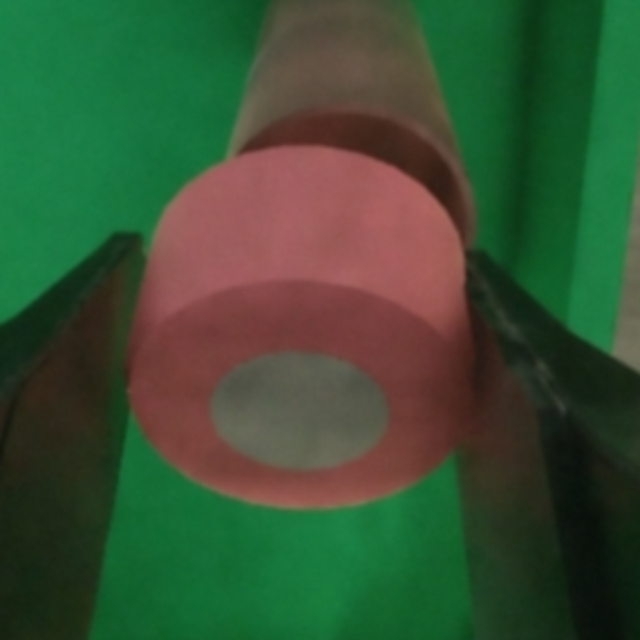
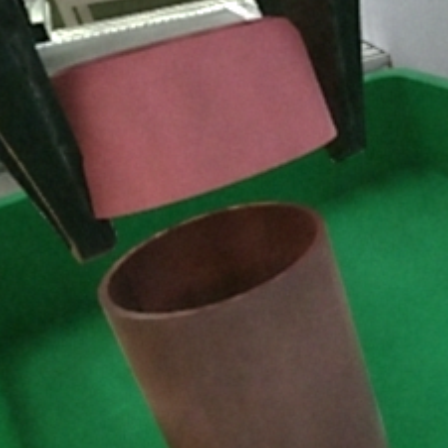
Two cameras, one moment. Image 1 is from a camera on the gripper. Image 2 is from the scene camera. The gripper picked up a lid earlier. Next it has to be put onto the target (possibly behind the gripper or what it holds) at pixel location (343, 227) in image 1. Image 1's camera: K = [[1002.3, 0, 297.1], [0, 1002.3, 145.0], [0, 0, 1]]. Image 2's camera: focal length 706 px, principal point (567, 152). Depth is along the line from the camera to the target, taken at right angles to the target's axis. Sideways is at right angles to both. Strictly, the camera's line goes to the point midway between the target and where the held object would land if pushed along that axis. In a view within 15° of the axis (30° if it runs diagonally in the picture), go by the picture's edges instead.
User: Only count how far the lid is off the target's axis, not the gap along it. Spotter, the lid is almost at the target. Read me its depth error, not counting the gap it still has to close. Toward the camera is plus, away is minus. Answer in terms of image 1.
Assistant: +0.6 mm
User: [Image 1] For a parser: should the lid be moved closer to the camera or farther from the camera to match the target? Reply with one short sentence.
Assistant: It should be moved farther from the camera.
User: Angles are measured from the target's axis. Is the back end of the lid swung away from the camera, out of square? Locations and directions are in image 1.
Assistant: Yes
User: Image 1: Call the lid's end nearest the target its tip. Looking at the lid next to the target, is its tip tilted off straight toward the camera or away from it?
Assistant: Its tip is tilted off toward the camera.
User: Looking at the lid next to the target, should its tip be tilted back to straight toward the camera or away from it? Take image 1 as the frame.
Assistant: Its tip should be tilted back away from the camera.
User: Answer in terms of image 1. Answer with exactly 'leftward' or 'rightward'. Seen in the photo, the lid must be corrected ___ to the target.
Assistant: rightward
